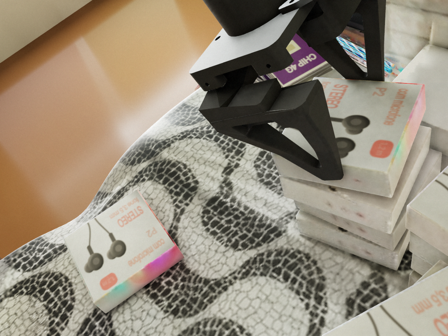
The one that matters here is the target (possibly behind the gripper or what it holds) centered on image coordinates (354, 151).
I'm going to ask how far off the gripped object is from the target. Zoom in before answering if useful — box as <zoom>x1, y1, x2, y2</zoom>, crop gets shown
<zoom>178, 40, 448, 310</zoom>
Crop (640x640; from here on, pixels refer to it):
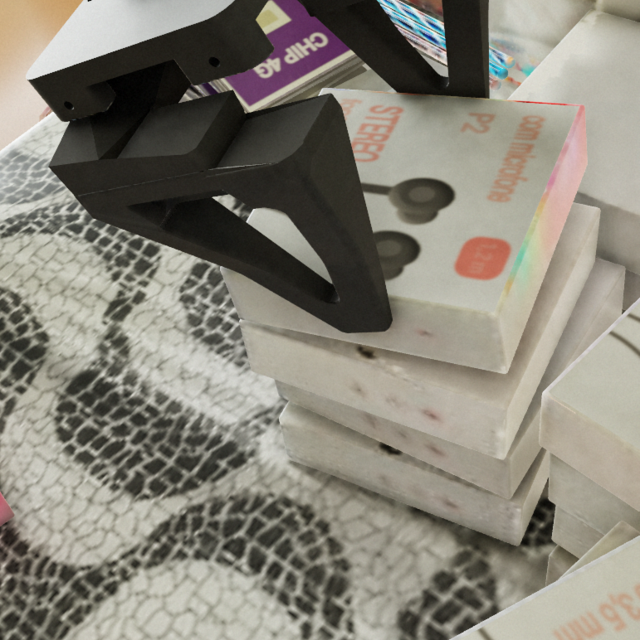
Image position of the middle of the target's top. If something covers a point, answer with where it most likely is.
(417, 264)
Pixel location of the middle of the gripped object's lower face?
(411, 244)
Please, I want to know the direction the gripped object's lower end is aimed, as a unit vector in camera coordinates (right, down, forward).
[0.34, 0.64, 0.69]
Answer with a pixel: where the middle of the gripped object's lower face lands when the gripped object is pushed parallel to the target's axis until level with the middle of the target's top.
(413, 265)
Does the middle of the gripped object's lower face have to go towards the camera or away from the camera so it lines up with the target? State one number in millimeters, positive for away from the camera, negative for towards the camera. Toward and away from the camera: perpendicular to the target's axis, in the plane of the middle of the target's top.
0.2
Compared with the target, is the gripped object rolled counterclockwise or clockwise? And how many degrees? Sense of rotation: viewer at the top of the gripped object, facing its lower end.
3° counterclockwise
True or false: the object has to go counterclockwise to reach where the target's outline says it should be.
False.
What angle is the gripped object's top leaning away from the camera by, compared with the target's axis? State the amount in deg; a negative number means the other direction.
1
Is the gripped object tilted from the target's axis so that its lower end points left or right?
Right
